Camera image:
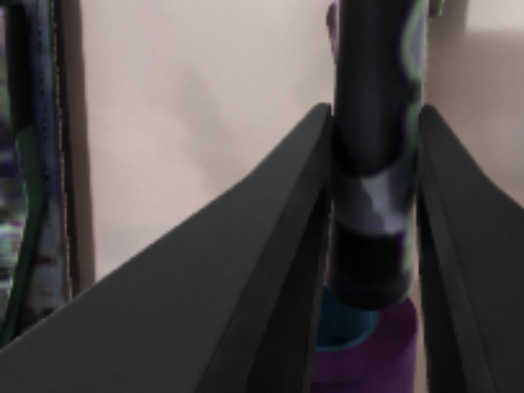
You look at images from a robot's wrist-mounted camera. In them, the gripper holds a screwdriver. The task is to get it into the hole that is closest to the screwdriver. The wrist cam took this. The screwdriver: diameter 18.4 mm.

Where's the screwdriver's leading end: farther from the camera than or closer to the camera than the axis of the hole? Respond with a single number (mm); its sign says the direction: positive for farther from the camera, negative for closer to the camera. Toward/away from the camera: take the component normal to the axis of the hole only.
-0.9

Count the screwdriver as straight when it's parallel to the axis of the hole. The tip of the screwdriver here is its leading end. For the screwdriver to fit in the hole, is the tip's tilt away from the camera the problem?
Yes
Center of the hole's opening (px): (326,313)
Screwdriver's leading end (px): (370,281)
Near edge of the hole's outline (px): (323,347)
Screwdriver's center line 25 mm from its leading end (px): (374,177)
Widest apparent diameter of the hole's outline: 93 px
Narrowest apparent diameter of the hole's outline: 61 px
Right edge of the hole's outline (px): (373,315)
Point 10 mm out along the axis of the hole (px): (328,270)
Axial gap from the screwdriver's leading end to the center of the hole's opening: 8.3 mm
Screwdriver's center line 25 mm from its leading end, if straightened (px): (376,167)
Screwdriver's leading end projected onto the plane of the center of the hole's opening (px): (368,317)
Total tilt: 9°
